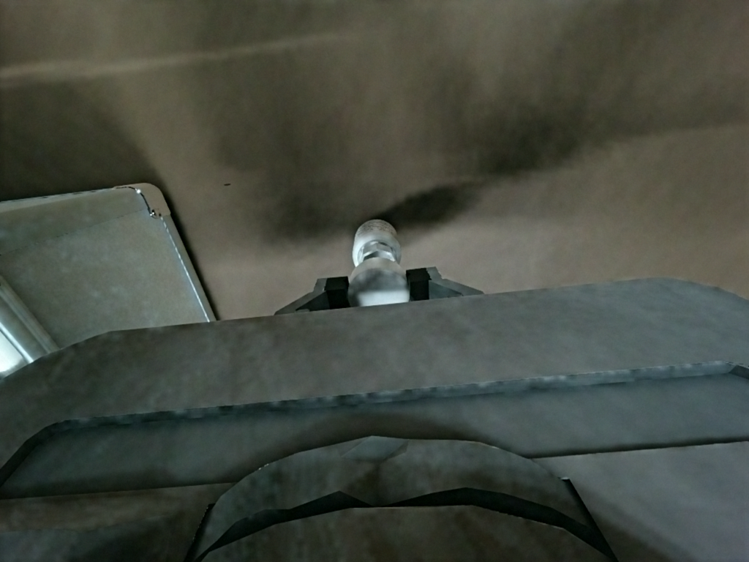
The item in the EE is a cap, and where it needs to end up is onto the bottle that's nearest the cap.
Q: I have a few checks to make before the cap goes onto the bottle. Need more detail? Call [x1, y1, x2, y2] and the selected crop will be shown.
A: [310, 210, 440, 340]
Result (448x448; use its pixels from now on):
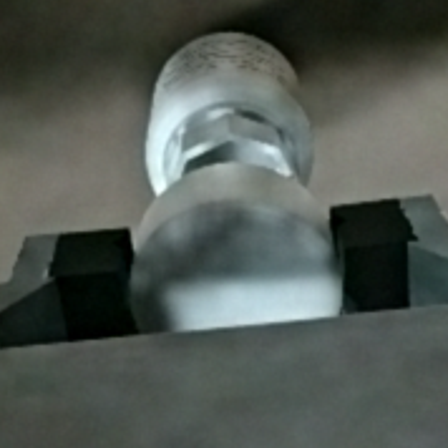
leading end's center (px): [234, 253]
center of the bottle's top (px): [231, 196]
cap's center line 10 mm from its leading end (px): [235, 285]
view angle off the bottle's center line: 24°
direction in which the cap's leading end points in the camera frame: [0.00, -0.44, 0.90]
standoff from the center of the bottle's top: 29.8 mm
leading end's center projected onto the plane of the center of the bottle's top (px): [231, 175]
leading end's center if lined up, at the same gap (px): [235, 277]
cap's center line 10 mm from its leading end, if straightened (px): [236, 286]

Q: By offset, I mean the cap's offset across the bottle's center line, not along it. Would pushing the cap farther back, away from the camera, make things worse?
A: No

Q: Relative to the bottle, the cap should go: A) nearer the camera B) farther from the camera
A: B

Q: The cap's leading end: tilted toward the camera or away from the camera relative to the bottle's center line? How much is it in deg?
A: away, 1°
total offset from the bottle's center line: 4.0 mm
